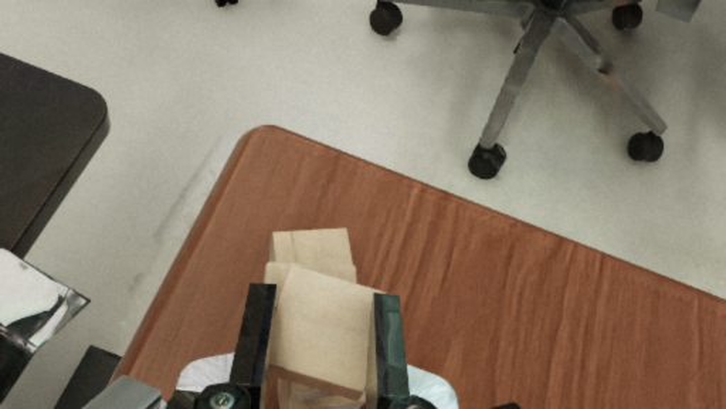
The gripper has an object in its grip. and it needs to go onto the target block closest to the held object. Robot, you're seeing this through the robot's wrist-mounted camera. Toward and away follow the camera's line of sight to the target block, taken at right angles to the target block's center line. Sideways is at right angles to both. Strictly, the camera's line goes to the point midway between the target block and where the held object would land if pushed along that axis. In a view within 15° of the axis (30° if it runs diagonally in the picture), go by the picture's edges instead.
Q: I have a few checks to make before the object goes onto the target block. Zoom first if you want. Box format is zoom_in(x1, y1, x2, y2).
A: zoom_in(220, 189, 440, 409)
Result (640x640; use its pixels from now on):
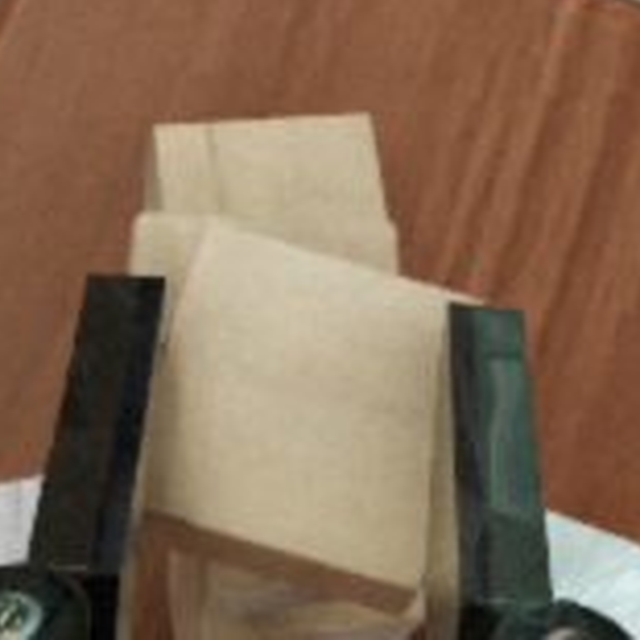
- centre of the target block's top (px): (269, 344)
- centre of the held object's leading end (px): (300, 436)
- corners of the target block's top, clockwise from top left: (133, 207), (399, 217), (412, 488), (126, 486)
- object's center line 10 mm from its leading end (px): (306, 409)
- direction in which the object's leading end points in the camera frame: [-0.11, 0.46, 0.88]
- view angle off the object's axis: 15.5°
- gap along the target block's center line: 4.7 mm
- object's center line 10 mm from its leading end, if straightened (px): (315, 407)
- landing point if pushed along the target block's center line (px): (293, 449)

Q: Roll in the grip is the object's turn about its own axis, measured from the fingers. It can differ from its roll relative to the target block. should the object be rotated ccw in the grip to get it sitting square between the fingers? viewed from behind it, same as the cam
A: yes

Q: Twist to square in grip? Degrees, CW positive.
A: -11.9°

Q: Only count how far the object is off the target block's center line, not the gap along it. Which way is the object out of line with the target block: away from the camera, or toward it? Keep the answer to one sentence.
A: It is out of line toward the camera.

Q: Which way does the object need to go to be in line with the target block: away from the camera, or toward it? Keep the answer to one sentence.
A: It needs to go away from the camera.

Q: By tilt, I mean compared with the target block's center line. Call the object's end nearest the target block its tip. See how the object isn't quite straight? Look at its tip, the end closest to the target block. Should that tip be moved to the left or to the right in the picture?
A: Left

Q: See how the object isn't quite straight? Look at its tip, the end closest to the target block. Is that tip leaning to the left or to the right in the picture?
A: Right

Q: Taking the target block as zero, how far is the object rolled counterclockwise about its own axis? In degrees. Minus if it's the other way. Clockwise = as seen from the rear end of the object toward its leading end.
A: -17.3

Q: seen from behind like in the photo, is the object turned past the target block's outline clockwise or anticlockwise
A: clockwise

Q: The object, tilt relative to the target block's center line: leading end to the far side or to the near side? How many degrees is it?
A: 3.4° to the far side

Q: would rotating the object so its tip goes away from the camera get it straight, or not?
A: no
